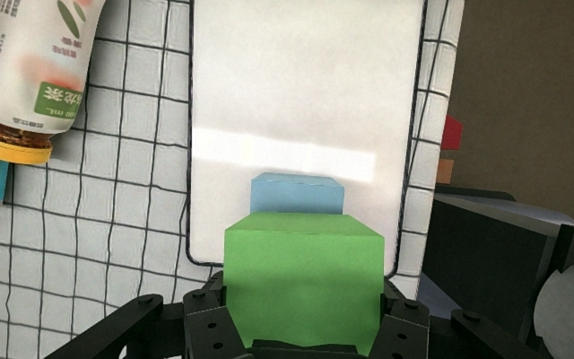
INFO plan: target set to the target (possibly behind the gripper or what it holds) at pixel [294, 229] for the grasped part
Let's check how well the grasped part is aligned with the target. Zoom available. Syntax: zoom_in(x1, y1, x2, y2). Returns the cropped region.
zoom_in(130, 59, 430, 359)
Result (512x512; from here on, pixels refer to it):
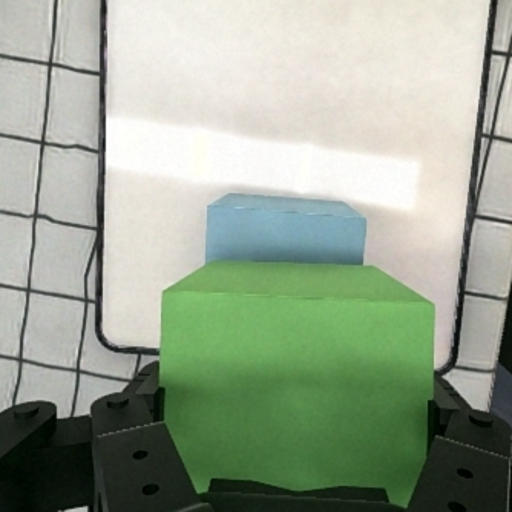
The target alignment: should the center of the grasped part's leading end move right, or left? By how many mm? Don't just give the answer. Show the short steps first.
Leading end at (290, 343), target at (281, 290)
Gap along the axis ≈ 5.3 mm
Pushed straight on, it lands at (290, 337)
Its miss has a component of 8.1 px right
Scale that way ≈ 2.25 px/mm
Offset = 8.1 / 2.25 = 3.6 mm
So: left, 3.6 mm
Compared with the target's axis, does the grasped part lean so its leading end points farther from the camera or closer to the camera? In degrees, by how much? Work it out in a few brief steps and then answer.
If it were straight, the grasped part would be seen about 25° from end-on
It's seen about 18° from end-on
Its rear end leans 25 - 18 = 7° closer to the camera, so its leading end points farther from the camera
So: farther, 7°
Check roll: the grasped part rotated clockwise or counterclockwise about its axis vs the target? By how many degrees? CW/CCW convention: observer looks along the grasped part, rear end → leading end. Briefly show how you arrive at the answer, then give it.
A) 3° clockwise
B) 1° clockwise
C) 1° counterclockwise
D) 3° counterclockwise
Across its leading end, its midline runs from (208, 339) to (373, 346)
Matched to the target, that would run from (209, 335) to (373, 351)
So it's rolled about 3° counterclockwise
So: D
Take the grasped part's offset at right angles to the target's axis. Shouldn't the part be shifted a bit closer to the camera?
Yes
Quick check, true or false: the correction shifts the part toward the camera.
True
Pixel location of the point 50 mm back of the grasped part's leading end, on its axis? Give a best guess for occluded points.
(291, 395)
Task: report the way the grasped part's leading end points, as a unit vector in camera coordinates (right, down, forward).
[0.05, 0.02, 1.00]
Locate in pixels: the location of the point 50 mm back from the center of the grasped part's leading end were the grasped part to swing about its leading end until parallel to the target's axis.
(293, 415)
